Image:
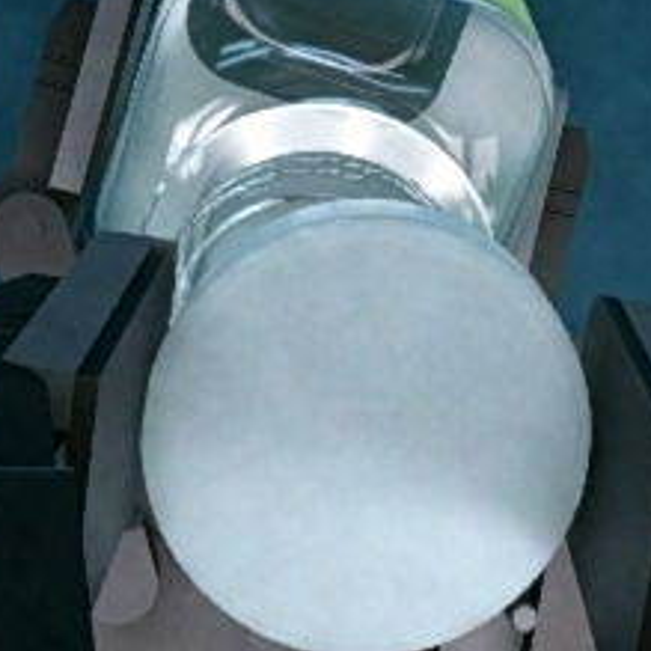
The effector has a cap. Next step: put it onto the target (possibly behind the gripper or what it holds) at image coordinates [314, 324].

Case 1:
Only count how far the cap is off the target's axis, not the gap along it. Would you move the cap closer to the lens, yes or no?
No

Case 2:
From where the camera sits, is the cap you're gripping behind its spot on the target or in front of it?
In front

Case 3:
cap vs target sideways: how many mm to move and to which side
5.8 mm, left

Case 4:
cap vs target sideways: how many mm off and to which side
5.8 mm, right

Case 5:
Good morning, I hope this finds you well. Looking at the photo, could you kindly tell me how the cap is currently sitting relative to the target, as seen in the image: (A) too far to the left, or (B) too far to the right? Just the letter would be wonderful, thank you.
B

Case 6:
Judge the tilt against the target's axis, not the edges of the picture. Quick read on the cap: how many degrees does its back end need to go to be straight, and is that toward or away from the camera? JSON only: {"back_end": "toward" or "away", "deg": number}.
{"back_end": "away", "deg": 16}

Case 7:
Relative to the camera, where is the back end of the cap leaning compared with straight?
Toward the camera
